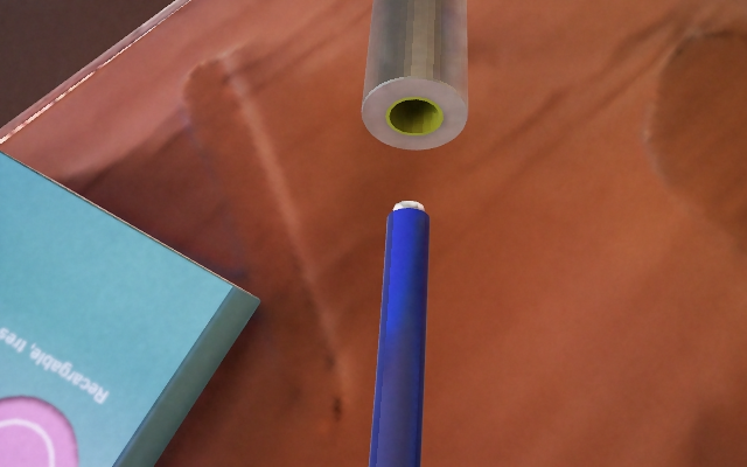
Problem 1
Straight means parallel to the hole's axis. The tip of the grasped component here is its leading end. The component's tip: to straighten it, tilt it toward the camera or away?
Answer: Away, by 3°.
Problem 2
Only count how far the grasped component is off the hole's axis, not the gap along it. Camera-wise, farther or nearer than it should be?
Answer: Nearer
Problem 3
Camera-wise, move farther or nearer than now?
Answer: Farther
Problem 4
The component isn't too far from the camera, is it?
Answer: No, it isn't.
